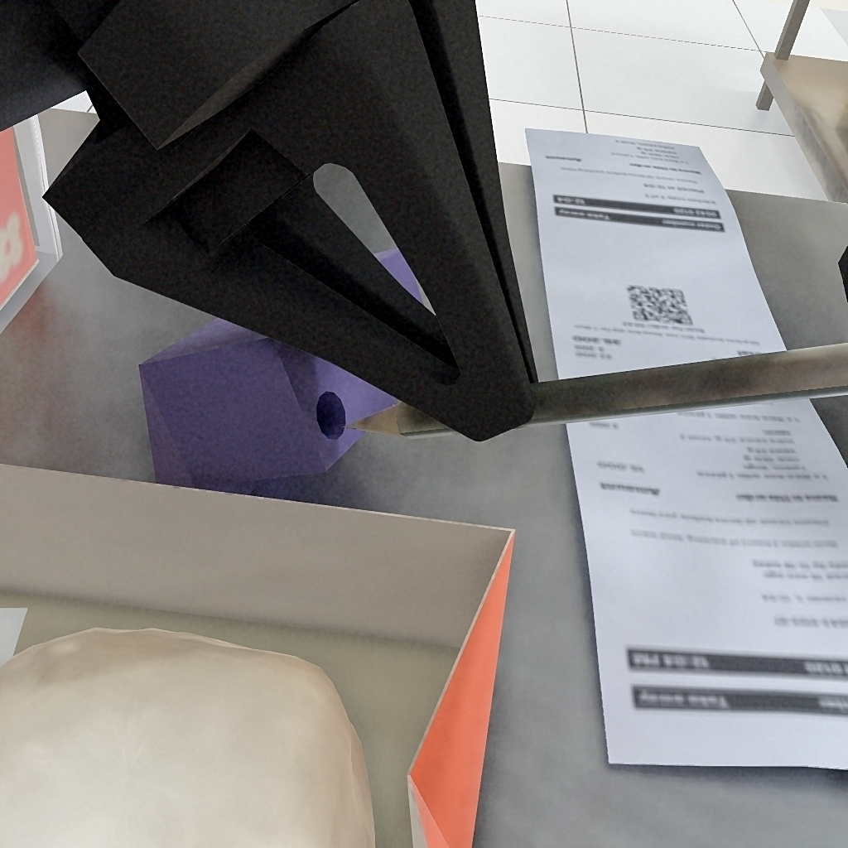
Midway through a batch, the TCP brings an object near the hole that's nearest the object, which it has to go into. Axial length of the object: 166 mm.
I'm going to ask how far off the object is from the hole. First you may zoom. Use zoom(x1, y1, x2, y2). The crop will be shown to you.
zoom(290, 330, 480, 520)
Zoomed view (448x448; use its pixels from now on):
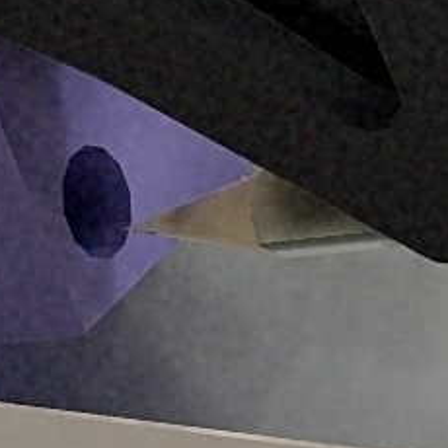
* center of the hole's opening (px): (97, 202)
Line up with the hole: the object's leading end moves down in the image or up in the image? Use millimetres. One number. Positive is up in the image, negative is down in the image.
+2.8
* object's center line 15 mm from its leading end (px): (262, 213)
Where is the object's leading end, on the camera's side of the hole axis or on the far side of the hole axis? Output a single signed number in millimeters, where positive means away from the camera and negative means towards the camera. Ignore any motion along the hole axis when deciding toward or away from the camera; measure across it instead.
+1.9
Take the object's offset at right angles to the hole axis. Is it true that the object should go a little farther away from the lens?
No
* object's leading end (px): (123, 229)
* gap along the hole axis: 1.1 mm
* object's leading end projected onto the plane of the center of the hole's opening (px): (114, 230)
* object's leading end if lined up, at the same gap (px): (107, 200)
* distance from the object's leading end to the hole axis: 3.4 mm
